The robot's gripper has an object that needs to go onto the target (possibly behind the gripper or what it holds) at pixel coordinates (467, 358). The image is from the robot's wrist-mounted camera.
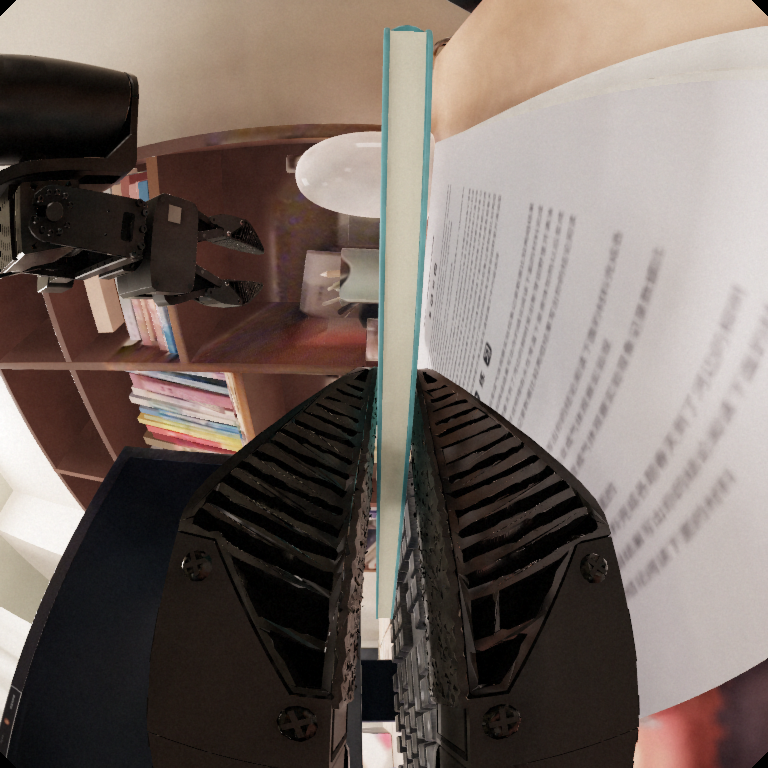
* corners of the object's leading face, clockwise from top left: [433, 23], [392, 621], [390, 341], [395, 142]
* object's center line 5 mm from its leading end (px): [384, 297]
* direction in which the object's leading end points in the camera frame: [1.00, 0.02, 0.00]
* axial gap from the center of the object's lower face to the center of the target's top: 34 mm
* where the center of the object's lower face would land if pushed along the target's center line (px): [468, 302]
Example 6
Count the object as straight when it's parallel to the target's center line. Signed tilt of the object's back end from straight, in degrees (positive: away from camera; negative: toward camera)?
+3°
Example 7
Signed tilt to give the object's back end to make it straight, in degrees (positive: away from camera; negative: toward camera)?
-3°
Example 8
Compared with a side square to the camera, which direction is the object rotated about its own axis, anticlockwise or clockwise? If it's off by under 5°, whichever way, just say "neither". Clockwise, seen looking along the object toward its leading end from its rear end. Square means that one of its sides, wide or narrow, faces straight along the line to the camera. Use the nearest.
clockwise
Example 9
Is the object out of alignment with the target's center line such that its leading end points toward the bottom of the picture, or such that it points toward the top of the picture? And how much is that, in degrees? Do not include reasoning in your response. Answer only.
1° up
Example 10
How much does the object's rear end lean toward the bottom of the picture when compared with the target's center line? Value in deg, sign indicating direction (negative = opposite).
1
